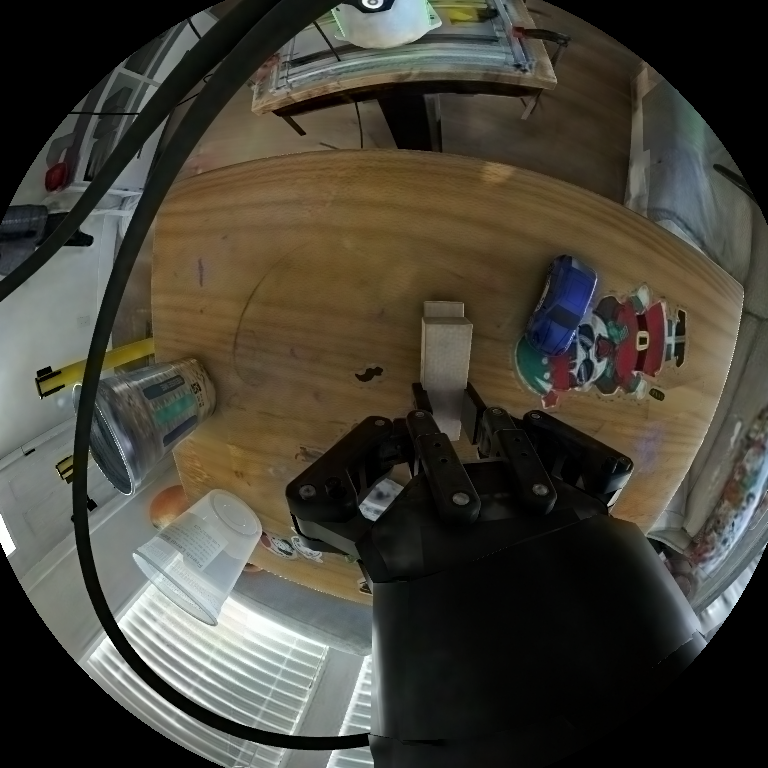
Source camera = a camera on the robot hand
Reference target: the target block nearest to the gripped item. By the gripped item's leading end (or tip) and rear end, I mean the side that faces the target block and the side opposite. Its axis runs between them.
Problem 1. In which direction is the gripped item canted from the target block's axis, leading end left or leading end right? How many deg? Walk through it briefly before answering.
Leading end at (440, 377)
10 mm back along its center line: (443, 385)
If it were straight, that would be at (440, 383)
The difference has a component of 3.5 px right
At about 1.75 px/mm, that's 3.5 / 1.75 = 2.0 mm
Its rear end leans asin(2.0 / 10) = 12° that way, so its leading end points left
So: Left, 12°

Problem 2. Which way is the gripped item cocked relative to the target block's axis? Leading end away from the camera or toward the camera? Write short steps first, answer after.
Leading end at (440, 377)
10 mm back along its center line: (443, 385)
If it were straight, that would be at (440, 383)
The difference has a component of 2.8 px away from the camera
At about 1.67 px/mm, that's 2.8 / 1.67 = 1.7 mm
Its rear end leans asin(1.7 / 10) = 10° that way, so its leading end points toward the camera
So: Toward

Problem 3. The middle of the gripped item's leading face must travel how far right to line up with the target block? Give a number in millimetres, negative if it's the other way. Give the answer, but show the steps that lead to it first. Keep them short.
Leading end at (440, 377), target block at (442, 362)
Gap along the axis ≈ 12.9 mm
Pushed straight on, it lands at (440, 371)
Its miss has a component of 1.4 px left
Scale that way ≈ 1.56 px/mm
Offset = 1.4 / 1.56 = 0.9 mm
So: 0.9

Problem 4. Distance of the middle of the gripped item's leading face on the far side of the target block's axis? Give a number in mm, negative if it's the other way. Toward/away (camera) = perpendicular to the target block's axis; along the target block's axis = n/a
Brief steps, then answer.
Leading end at (440, 377), target block at (442, 362)
Gap along the axis ≈ 12.9 mm
Pushed straight on, it lands at (440, 371)
Its miss has a component of 9.5 px away from the camera
Scale that way ≈ 1.51 px/mm
Offset = 9.5 / 1.51 = 6.3 mm
So: 6.3
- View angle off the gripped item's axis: 30°
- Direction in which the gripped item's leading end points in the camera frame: [-0.01, -0.48, 0.88]
